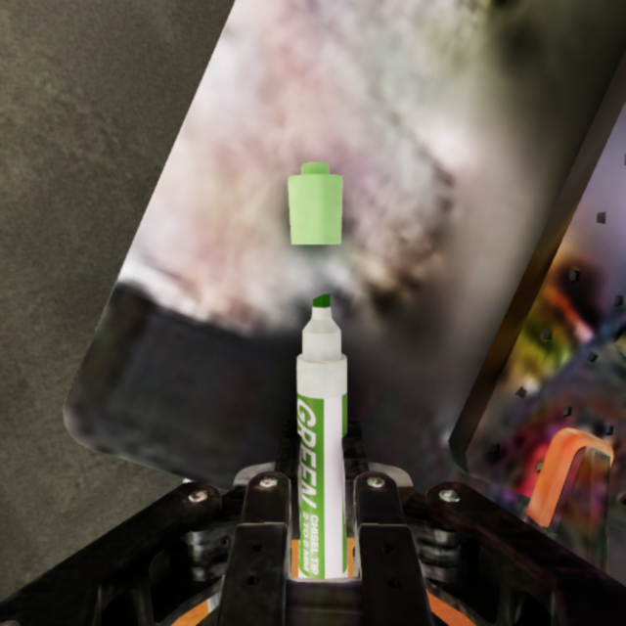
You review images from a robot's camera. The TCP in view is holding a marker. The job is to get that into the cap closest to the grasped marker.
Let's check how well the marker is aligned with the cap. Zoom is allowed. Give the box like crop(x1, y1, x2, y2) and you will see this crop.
crop(230, 200, 400, 370)
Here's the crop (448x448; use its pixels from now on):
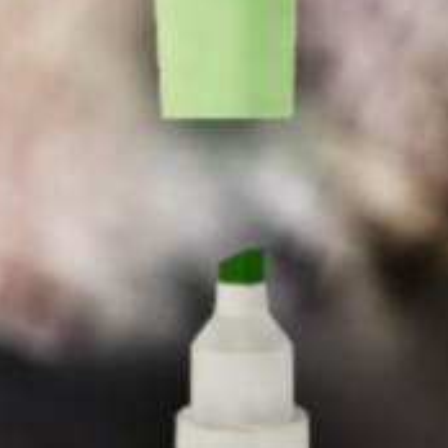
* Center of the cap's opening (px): (227, 117)
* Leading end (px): (244, 247)
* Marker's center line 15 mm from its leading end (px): (245, 364)
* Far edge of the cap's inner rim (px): (227, 117)
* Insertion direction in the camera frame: [-0.02, -0.99, -0.14]
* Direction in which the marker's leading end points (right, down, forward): [-0.01, -0.99, -0.15]
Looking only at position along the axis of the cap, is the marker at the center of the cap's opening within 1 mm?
No
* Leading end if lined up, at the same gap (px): (229, 240)
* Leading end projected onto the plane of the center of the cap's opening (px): (242, 117)
